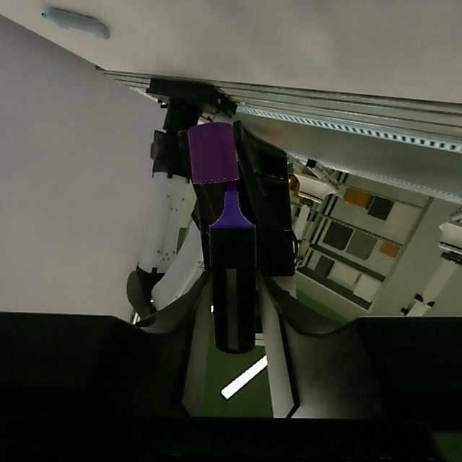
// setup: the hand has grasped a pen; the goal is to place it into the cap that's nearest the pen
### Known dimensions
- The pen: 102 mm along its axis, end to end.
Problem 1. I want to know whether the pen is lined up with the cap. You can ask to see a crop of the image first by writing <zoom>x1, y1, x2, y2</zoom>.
<zoom>180, 120, 320, 260</zoom>
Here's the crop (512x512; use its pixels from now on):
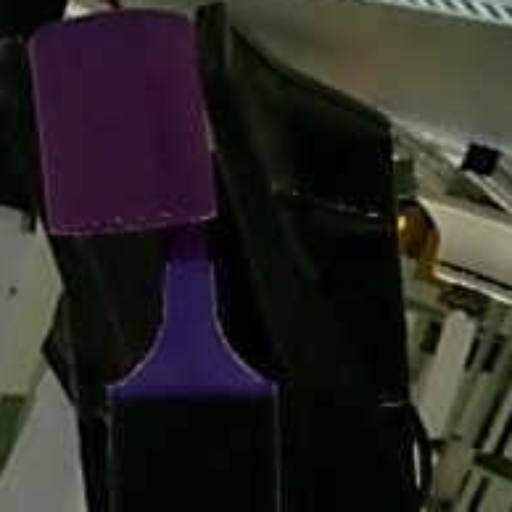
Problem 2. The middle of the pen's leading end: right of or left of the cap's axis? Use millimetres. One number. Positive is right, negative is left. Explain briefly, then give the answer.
Leading end at [188, 222], cap at [133, 223]
Gap along the axis ≈ 0.7 mm
Pushed straight in, it lands at [188, 218]
Its miss has a component of 55.1 px right
Scale that way ≈ 6.22 px/mm
Offset = 55.1 / 6.22 = 8.9 mm
Answer: 8.9
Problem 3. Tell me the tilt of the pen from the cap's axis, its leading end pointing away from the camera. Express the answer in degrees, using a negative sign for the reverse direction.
4
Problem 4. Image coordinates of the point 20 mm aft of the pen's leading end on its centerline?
[191, 347]
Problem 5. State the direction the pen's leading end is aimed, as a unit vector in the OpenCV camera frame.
[-0.02, -1.00, -0.04]
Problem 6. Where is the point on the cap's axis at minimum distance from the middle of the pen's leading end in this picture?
[133, 228]
